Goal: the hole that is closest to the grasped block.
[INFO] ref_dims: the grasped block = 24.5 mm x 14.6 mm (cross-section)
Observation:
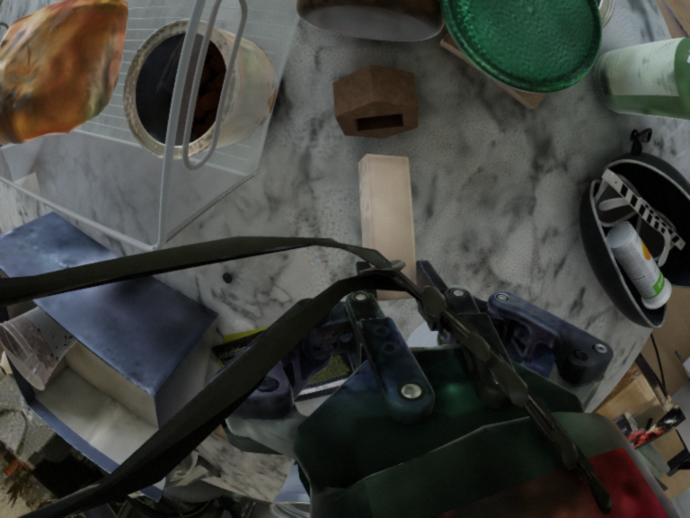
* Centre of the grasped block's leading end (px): (382, 159)
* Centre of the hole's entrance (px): (379, 122)
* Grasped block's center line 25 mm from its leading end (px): (386, 203)
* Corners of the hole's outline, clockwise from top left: (352, 119), (402, 113), (403, 126), (357, 131)
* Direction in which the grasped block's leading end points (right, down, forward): [-0.04, -1.00, 0.04]
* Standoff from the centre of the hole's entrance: 21.3 mm
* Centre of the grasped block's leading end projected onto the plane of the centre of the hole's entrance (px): (379, 124)
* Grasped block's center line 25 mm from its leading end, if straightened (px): (387, 203)
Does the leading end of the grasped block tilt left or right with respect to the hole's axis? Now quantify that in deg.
1 degree right
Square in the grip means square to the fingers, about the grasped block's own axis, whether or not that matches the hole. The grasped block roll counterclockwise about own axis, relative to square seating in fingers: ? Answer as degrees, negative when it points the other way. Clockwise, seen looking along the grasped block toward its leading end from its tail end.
-13
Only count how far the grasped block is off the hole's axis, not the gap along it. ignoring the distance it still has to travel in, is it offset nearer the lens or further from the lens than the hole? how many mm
further from the lens, 3.0 mm
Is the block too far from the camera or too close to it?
Too far from the camera, by 3.0 mm.
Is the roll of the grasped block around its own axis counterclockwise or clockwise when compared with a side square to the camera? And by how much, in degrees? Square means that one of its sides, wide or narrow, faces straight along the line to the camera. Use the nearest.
23 degrees clockwise
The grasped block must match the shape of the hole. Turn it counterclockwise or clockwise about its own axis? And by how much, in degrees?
26 degrees counterclockwise
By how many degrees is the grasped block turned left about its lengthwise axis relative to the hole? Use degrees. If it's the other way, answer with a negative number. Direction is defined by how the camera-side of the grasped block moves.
-26
